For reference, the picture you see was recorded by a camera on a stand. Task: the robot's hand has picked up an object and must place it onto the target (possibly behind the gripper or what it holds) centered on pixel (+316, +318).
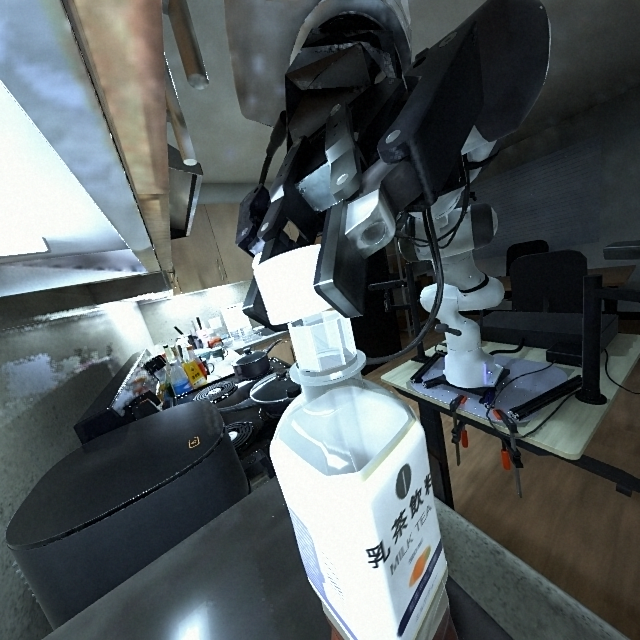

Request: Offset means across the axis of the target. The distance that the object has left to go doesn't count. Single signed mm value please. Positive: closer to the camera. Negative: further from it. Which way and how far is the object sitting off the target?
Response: 4.3
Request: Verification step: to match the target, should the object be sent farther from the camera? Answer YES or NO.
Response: YES
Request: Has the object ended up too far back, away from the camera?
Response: No
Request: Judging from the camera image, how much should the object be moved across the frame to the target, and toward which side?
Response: 1.9 mm toward the right
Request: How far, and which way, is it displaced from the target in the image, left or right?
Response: 1.9 mm left
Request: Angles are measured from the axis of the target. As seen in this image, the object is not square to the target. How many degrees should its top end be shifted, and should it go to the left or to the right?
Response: 5 degrees, to the right
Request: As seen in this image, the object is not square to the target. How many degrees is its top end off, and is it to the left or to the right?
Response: 5 degrees, to the left
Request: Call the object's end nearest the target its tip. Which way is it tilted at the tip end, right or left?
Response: right
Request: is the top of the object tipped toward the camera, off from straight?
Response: no
